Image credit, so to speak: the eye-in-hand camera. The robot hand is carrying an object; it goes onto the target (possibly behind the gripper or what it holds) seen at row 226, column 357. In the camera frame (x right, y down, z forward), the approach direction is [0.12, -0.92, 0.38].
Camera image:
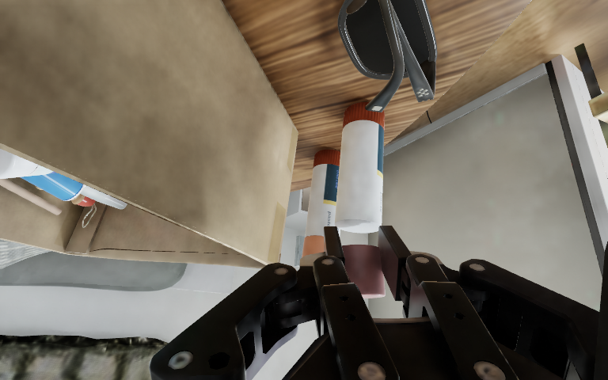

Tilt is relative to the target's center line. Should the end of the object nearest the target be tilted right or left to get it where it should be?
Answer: right

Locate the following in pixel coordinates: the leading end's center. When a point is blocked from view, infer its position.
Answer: [356, 250]

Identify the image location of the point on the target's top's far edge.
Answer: [357, 233]

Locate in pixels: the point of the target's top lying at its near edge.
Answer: [358, 219]

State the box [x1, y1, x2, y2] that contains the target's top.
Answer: [334, 219, 381, 233]

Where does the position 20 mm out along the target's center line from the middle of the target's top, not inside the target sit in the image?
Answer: [355, 261]

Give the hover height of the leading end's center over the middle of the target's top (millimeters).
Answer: 14.3 mm

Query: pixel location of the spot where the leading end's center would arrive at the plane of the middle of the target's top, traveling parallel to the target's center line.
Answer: [357, 225]

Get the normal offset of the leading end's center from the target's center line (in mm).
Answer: 2.6 mm
